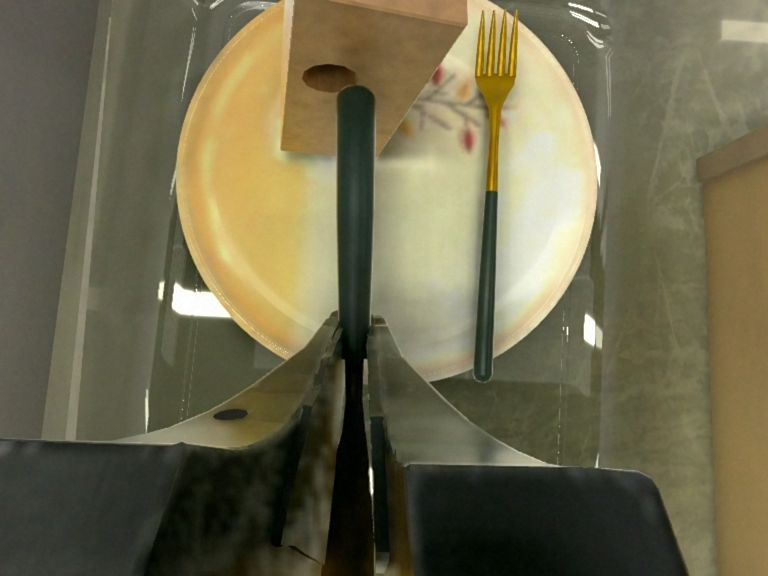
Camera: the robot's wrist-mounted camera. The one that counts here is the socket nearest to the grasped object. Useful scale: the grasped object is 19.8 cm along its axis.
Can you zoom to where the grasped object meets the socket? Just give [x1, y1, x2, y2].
[280, 0, 490, 210]
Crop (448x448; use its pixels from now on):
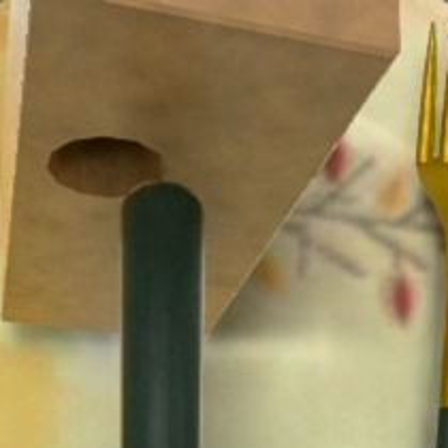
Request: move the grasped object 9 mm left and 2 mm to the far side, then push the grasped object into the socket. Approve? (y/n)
No. Swing the grasped object's tail end 3 deg to the far side, pivoting on its leading end. Then make that move, and slide it straight in.
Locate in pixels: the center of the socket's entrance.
(107, 168)
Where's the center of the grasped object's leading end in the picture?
(162, 191)
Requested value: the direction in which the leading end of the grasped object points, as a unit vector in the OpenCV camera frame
[0.00, -0.99, 0.14]
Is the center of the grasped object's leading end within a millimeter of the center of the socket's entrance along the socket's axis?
no
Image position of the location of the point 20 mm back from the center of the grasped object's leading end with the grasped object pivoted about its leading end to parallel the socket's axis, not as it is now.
(163, 314)
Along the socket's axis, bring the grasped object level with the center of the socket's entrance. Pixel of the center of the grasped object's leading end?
(162, 163)
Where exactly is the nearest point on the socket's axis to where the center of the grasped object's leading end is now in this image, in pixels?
(107, 196)
